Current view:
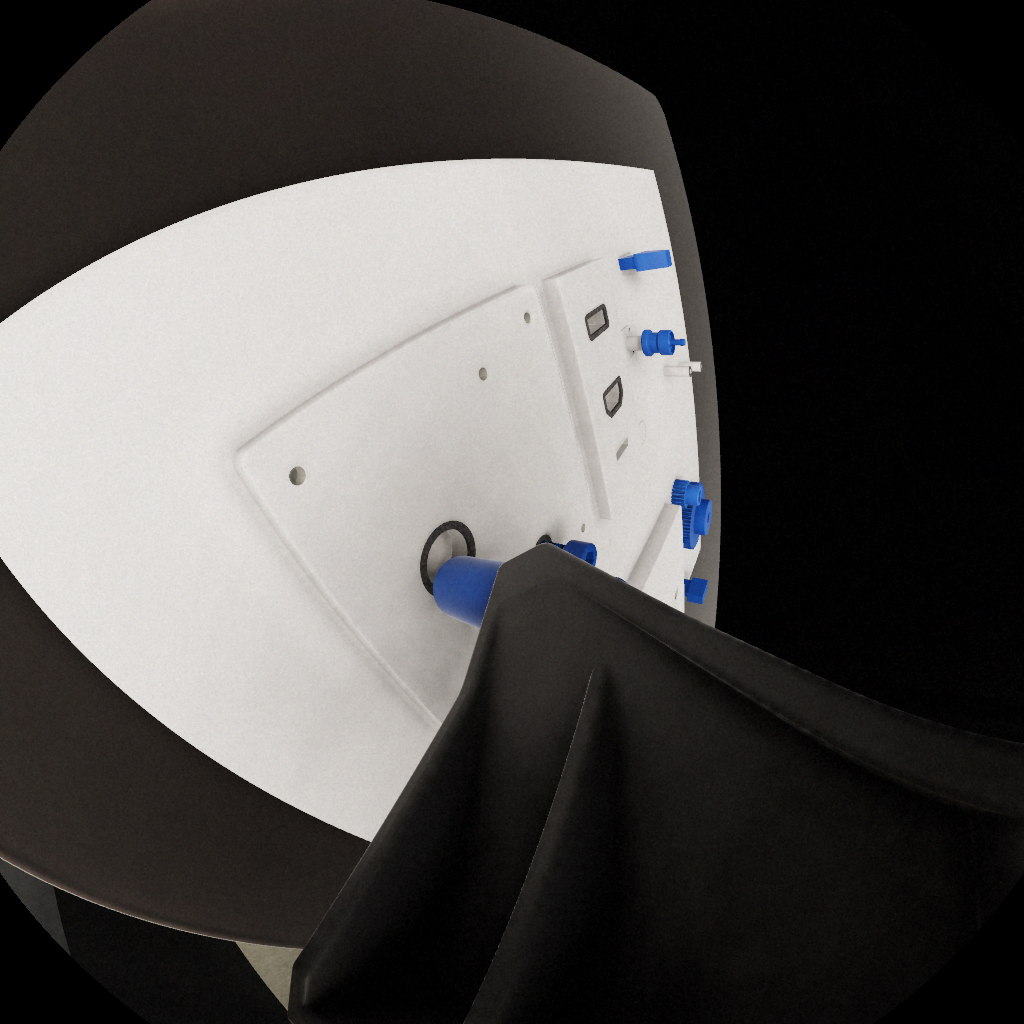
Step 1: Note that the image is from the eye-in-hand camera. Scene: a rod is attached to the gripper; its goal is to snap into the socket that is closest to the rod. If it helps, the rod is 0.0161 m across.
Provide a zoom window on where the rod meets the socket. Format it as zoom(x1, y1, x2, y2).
zoom(360, 490, 530, 660)
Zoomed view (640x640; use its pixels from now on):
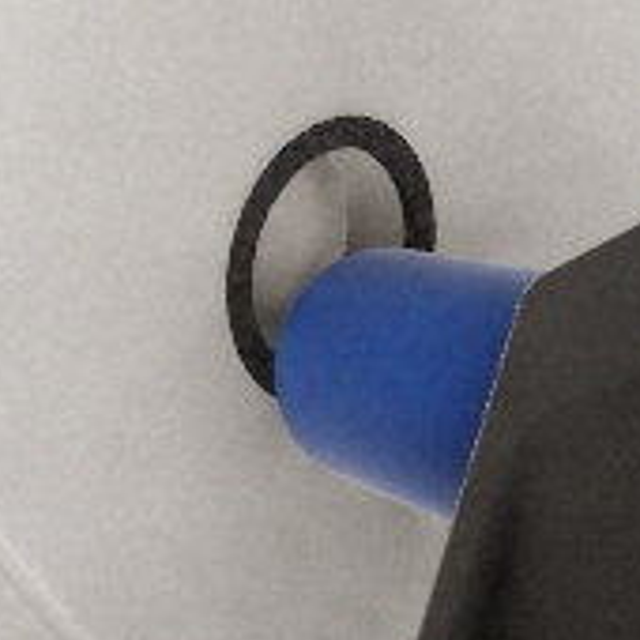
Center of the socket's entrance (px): (337, 263)
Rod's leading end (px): (379, 365)
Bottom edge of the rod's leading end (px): (347, 479)
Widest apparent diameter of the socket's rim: 233 px
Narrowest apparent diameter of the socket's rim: 156 px
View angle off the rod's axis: 30 degrees
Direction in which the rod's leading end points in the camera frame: [-0.58, 0.01, 0.81]
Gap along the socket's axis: 9.7 mm
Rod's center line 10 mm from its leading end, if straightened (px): (494, 402)
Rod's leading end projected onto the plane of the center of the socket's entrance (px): (280, 332)
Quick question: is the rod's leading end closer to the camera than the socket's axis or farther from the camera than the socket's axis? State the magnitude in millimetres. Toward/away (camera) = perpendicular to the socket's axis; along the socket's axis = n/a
3.7 mm closer
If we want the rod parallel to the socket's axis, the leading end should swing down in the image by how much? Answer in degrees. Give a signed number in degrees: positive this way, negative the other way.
-2
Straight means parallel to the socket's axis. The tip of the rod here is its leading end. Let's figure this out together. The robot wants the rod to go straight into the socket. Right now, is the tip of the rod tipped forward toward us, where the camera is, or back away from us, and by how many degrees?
Back away from us, 20 degrees.
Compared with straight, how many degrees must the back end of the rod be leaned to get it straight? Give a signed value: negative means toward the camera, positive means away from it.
+20°
